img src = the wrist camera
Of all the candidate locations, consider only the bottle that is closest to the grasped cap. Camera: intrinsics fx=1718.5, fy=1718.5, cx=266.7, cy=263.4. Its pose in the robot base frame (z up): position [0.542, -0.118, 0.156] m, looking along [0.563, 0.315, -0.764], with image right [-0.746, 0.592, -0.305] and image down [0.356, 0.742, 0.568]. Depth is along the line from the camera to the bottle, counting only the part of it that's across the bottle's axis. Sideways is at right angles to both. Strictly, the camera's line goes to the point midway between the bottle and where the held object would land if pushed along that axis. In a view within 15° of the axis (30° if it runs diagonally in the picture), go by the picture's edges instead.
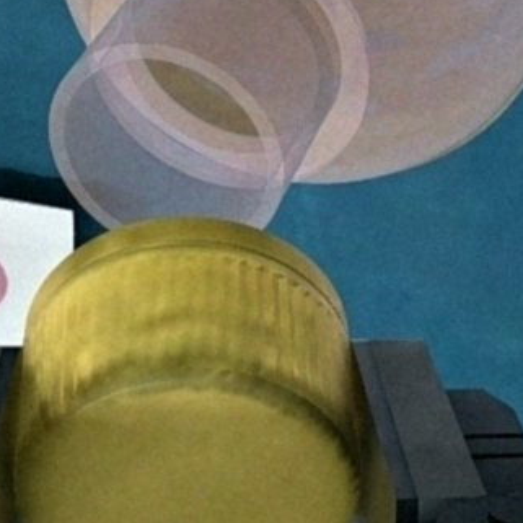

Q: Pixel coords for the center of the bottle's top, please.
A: (163, 154)
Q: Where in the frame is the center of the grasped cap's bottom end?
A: (186, 345)
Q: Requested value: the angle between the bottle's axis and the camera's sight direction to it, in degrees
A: 39 degrees
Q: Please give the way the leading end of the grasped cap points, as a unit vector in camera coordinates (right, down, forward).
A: [-0.04, -0.62, 0.78]
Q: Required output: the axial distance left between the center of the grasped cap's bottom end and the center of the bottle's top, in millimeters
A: 18 mm
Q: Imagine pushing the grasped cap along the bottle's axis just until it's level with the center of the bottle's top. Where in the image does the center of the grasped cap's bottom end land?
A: (247, 238)
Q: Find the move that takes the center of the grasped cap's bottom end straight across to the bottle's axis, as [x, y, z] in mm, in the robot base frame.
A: [1.6, -12.1, 0.0]
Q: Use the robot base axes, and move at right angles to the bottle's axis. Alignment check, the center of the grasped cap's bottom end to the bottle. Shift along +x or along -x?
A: +x
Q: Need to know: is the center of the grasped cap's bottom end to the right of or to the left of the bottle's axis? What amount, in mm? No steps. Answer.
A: Right, 12 mm
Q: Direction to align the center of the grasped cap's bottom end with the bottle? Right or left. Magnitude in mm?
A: Left, 12 mm
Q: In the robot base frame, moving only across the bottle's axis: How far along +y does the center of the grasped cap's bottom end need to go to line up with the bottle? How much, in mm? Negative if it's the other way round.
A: -12
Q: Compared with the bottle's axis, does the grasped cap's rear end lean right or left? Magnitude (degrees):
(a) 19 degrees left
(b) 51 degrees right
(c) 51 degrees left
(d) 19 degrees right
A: d
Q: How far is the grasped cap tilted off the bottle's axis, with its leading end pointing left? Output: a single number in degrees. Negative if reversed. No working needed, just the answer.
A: 19
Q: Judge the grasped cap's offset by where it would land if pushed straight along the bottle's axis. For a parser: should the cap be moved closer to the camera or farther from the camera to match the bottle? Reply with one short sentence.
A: It should be moved closer to the camera.
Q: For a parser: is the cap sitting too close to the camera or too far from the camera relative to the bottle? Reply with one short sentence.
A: It is too far from the camera.
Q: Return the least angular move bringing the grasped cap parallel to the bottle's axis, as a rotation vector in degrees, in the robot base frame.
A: [14, 15, 0]
